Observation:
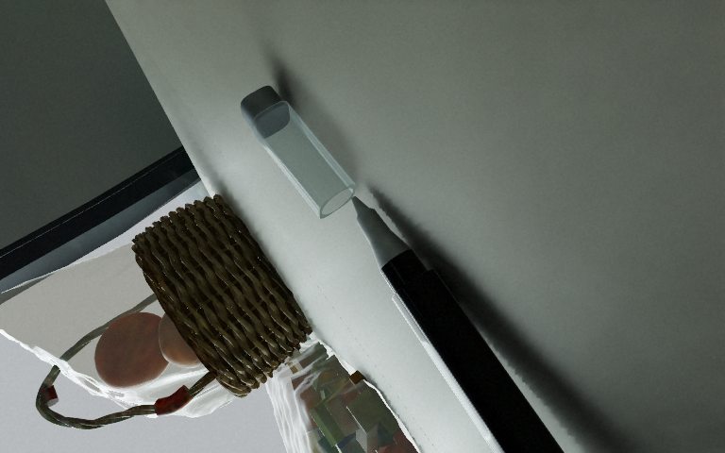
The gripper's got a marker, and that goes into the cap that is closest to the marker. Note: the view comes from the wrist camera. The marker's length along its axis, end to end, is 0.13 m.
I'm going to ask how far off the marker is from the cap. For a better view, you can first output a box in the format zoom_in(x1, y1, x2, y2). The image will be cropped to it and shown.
zoom_in(280, 120, 460, 300)
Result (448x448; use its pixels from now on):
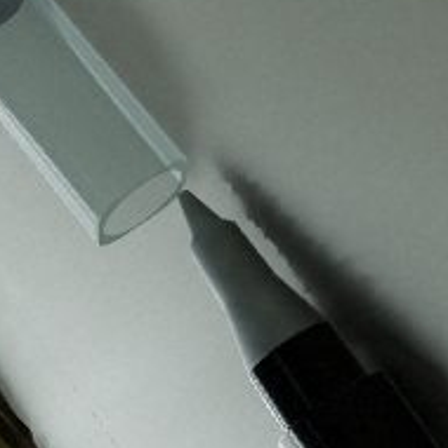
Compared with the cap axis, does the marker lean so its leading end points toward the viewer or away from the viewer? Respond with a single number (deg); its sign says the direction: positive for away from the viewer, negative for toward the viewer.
2
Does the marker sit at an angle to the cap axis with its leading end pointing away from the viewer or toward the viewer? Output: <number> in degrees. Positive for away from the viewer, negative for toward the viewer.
2
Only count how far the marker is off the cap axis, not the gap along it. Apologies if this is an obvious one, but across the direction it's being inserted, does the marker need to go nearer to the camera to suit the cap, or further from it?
further
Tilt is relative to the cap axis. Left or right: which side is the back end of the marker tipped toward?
Left
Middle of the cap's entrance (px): (142, 203)
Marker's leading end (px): (180, 190)
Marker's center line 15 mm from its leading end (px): (273, 325)
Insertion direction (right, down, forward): [-0.61, -0.75, 0.23]
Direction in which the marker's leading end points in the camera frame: [-0.54, -0.80, 0.27]
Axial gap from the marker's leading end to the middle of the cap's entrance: 0.19 cm
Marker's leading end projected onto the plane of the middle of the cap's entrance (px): (167, 175)
